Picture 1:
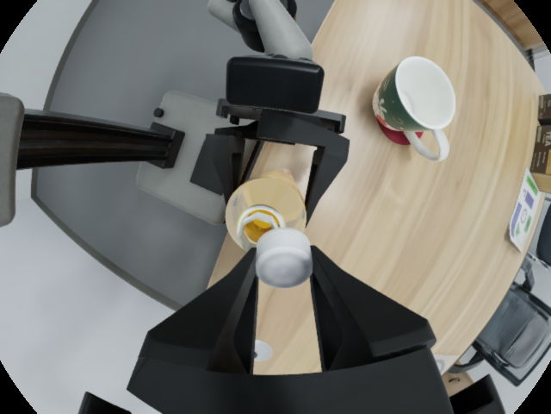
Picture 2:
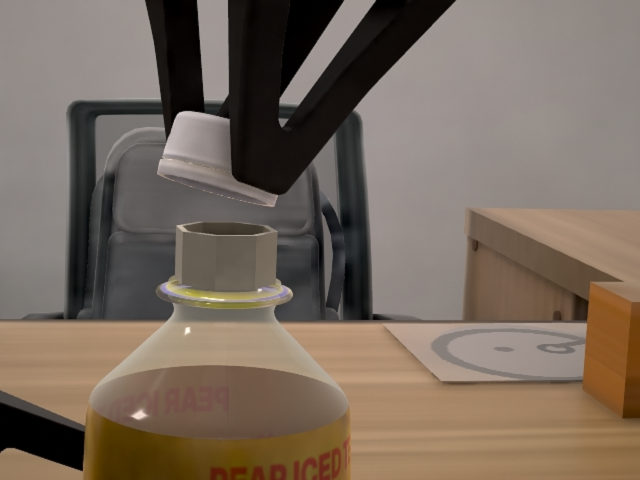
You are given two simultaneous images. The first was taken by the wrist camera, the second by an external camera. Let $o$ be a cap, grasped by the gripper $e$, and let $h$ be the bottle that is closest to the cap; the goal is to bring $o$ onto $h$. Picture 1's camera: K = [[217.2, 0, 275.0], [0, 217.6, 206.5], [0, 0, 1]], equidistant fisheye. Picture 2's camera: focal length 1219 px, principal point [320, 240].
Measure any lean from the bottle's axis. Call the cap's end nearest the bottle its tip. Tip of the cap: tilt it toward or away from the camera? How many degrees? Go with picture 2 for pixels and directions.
Away, 11°
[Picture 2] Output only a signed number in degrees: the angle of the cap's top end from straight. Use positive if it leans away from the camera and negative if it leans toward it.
11
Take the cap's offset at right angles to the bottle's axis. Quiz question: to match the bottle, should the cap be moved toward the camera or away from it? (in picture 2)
Toward it
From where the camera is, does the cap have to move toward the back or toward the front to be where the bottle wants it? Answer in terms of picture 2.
front
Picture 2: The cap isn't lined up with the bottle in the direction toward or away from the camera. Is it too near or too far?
Too far
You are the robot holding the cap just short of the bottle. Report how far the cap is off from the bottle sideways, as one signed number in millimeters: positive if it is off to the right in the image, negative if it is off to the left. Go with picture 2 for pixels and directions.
-2.8 mm
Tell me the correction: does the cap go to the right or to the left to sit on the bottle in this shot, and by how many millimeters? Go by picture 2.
To the right, 2.8 millimeters
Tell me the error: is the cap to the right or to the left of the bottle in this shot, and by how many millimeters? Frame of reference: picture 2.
To the left, 2.8 millimeters
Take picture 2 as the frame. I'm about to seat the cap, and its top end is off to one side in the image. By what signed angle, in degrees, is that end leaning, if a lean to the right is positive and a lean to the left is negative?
14°
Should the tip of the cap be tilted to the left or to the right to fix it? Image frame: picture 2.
The tip should be tilted to the right.
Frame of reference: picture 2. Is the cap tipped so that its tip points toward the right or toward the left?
Its tip points toward the left.
